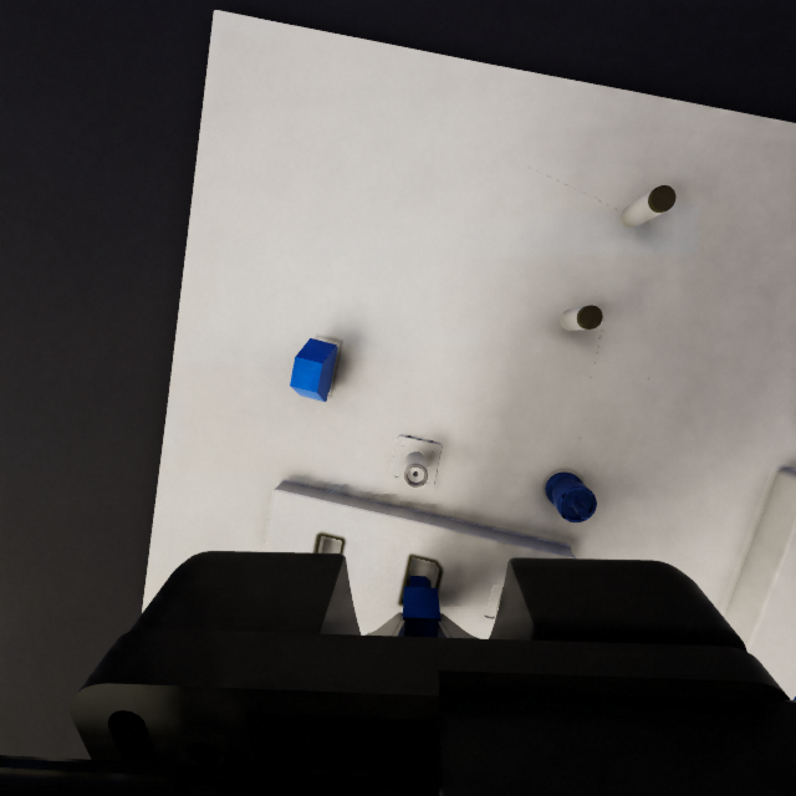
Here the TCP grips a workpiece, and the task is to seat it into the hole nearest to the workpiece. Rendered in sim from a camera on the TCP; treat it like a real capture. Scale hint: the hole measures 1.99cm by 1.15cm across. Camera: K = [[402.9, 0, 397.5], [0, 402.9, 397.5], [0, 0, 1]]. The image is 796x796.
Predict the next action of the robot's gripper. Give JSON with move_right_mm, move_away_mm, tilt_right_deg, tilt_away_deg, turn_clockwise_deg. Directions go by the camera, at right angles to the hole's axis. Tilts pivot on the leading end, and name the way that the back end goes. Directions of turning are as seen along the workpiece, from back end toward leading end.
{"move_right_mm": 0.3, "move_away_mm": -4.7, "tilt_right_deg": -1, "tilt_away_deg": 0, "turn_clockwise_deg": 11}

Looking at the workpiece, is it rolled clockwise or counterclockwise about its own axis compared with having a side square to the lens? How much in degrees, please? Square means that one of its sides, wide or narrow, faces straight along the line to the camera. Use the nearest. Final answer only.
1.4° clockwise

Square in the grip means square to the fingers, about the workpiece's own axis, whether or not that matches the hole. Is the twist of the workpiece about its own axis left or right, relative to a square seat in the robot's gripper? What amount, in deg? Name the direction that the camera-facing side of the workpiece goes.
0.5° right

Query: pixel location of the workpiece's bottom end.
[420, 595]

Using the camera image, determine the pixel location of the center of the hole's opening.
[421, 583]

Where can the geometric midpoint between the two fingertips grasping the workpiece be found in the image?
[418, 623]

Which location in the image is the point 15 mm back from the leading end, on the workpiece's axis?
[420, 623]

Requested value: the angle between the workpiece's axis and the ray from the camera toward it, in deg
35.2

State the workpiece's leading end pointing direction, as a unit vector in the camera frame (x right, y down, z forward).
[0.04, -0.16, 0.99]

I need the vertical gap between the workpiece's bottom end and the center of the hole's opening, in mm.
0.3

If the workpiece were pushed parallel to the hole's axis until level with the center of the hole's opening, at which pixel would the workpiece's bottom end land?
[420, 595]

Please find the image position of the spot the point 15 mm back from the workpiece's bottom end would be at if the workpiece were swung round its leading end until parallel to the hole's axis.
[419, 622]
